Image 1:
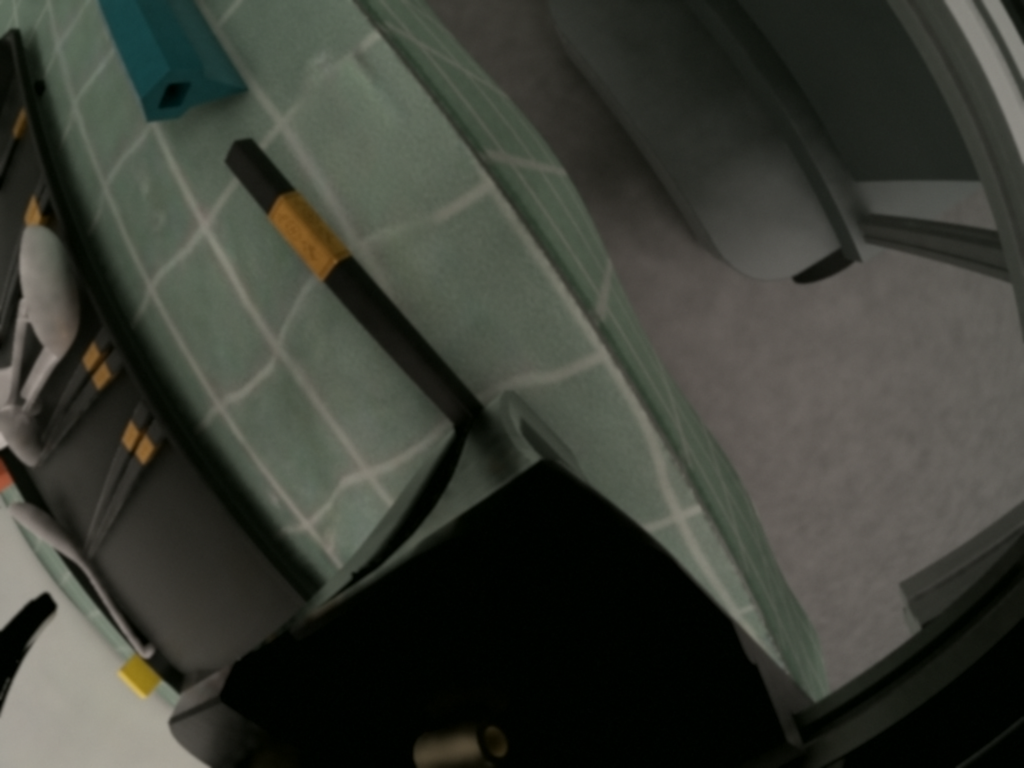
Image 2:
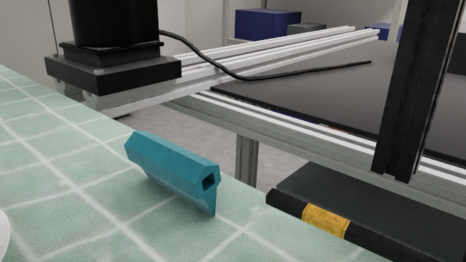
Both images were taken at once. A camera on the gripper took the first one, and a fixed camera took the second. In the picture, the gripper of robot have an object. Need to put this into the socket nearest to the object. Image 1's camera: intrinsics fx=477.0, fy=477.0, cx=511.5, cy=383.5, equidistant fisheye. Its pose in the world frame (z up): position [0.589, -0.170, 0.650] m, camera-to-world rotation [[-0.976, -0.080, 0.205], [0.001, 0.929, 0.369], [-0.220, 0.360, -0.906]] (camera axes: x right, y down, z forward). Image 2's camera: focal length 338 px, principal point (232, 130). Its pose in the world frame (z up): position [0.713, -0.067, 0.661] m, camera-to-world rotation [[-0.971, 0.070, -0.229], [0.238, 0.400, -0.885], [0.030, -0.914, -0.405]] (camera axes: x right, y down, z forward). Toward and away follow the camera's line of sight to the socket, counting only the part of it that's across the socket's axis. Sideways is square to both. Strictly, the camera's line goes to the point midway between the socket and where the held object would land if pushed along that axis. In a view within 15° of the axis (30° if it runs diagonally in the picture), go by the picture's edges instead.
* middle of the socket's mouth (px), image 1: (174, 95)
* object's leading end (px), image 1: (236, 148)
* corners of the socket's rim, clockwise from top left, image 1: (167, 83), (193, 81), (181, 106), (156, 109)
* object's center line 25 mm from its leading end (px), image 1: (303, 228)
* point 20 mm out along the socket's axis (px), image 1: (204, 149)
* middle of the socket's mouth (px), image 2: (208, 181)
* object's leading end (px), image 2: (268, 195)
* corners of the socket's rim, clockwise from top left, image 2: (201, 180), (213, 171), (215, 182), (203, 192)
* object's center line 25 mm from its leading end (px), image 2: (320, 218)
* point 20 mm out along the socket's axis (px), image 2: (240, 198)
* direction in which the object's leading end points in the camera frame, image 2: [-0.82, -0.29, 0.50]
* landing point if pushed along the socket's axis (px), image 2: (221, 172)
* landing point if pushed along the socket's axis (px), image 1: (189, 66)
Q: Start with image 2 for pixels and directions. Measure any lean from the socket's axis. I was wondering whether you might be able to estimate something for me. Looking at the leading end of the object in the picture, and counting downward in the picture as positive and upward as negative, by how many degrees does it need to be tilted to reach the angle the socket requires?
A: -2.1°
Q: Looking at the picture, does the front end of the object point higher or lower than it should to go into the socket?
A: lower
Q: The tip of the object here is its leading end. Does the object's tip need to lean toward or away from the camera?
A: It needs to lean away from the camera.
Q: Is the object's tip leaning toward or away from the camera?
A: It's leaning toward the camera.
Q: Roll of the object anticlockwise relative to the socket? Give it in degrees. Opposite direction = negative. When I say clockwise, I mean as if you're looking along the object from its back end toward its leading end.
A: -1.3
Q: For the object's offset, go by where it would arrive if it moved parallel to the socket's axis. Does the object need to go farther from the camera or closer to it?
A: Closer to the camera, by 5.7 mm.
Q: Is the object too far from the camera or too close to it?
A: Too far from the camera, by 5.7 mm.
